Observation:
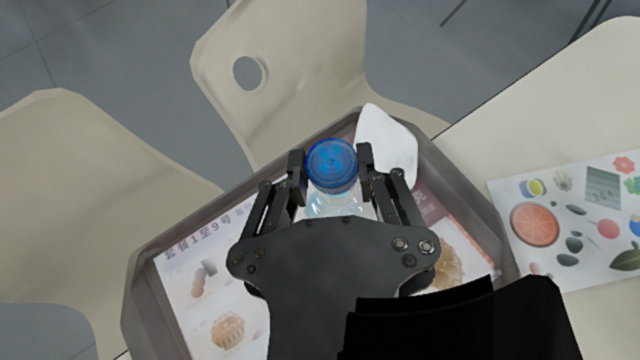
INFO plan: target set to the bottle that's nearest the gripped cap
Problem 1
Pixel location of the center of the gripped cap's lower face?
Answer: [334, 171]
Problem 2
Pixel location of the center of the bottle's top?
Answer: [336, 181]
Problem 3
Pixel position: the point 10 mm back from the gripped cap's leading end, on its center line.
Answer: [332, 165]
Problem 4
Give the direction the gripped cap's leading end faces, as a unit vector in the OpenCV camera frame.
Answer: [0.16, 0.29, 0.95]
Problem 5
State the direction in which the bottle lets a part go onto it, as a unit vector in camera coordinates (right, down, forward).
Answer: [0.07, 0.34, 0.94]
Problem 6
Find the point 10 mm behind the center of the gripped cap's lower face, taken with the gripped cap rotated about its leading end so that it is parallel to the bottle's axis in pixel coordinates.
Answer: [333, 164]
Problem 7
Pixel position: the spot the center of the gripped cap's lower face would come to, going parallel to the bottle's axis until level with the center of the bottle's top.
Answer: [334, 176]
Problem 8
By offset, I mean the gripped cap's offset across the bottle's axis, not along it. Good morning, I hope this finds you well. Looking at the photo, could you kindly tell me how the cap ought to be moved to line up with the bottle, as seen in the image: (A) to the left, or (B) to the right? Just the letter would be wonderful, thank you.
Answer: B
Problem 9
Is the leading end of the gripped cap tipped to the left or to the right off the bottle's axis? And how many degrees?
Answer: 4.9° right
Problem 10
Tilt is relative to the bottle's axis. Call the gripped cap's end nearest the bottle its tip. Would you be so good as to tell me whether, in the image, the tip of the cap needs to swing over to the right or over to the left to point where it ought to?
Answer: It needs to swing 4.9° over to the left.
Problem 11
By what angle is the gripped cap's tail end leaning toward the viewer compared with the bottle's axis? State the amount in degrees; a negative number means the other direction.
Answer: 2.7
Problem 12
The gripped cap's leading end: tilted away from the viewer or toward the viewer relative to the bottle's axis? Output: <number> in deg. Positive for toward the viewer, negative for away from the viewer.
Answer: -2.7
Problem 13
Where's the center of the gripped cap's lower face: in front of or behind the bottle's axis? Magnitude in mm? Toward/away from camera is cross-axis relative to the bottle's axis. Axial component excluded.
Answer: 3.7 mm behind
